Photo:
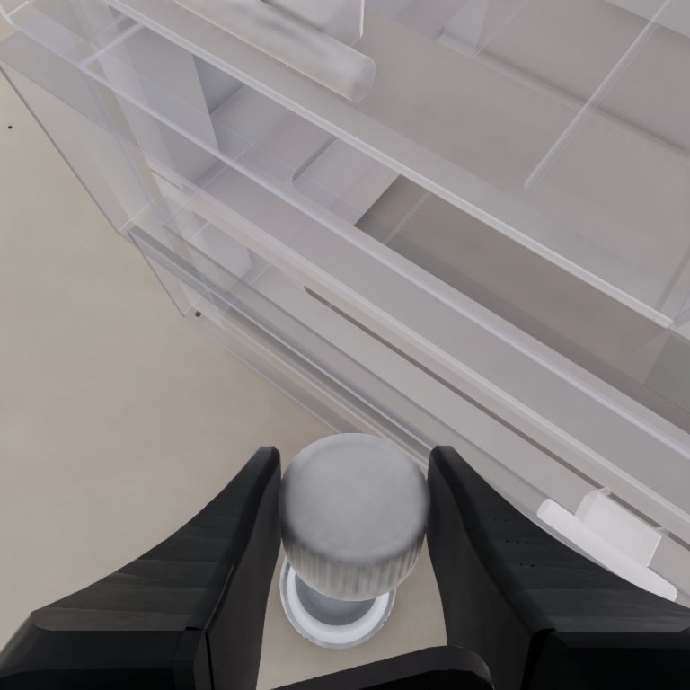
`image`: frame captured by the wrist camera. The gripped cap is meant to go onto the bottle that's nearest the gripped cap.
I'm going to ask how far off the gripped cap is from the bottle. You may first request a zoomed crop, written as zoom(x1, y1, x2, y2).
zoom(180, 370, 500, 690)
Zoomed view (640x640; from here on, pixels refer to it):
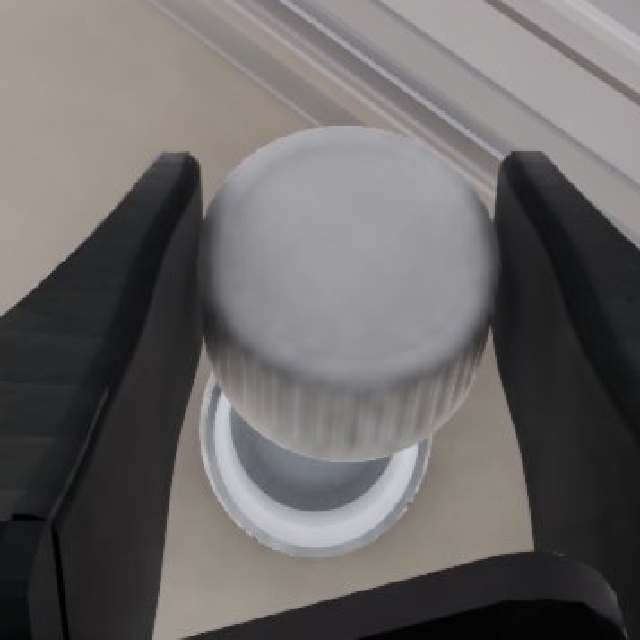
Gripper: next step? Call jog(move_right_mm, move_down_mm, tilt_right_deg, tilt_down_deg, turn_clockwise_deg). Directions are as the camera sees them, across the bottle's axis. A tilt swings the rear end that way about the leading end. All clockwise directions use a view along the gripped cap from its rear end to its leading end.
jog(-3.3, 13.1, -1, 26, 0)
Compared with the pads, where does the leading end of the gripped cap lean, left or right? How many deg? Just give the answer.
Left, 1°
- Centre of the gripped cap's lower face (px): [343, 320]
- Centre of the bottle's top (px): [316, 428]
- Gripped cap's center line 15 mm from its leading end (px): [348, 254]
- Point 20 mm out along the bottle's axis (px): [318, 435]
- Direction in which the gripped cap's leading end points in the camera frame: [-0.03, 0.76, 0.65]
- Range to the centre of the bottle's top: 15.2 cm
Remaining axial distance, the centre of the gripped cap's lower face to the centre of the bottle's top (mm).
Hard to tell when looking along the axis: about 8 to 24 mm. A look from the side would help.
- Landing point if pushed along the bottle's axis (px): [340, 326]
